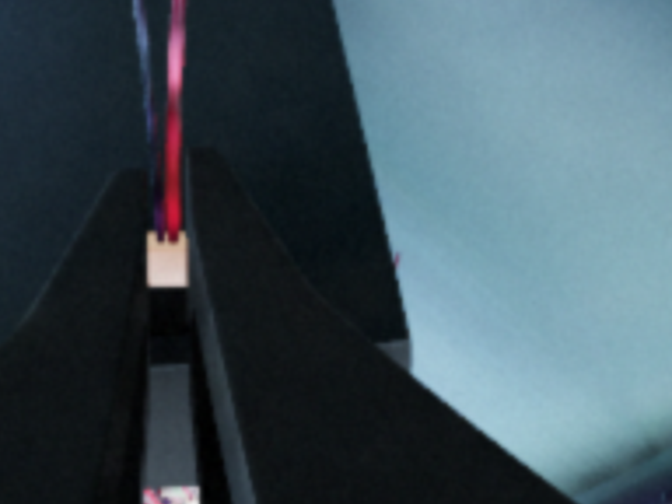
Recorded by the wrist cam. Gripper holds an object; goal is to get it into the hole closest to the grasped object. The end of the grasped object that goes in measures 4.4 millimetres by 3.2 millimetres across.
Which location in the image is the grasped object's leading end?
(168, 278)
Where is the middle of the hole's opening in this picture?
(170, 312)
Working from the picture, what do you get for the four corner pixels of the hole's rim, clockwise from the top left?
(133, 291), (207, 286), (209, 333), (132, 338)
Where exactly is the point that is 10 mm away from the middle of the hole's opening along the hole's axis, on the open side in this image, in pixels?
(160, 254)
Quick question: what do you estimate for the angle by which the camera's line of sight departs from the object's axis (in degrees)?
43°
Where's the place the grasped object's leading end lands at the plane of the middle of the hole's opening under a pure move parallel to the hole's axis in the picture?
(176, 323)
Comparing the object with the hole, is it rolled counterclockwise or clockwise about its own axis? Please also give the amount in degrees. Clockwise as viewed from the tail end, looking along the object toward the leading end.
Hard to tell from this view: somewhere between 8° clockwise and 21° counterclockwise. I'd look again from closer, or from another side.
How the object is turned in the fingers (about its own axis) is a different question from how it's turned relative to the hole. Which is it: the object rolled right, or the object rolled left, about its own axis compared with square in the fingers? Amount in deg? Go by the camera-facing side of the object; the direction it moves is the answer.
Hard to tell from this view: somewhere between 13° left and 16° right. I'd look again from closer, or from another side.
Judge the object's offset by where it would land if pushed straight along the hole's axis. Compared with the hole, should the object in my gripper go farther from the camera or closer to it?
It should go farther from the camera.
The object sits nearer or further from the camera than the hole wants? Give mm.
Nearer, 1.8 mm.
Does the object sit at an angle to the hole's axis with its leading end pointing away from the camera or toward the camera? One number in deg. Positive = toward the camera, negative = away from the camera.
0
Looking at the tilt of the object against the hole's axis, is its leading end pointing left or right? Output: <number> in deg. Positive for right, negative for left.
-6
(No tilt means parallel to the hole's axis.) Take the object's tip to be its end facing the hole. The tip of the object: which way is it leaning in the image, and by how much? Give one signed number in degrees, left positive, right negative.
6°
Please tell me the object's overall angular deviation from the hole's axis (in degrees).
6°
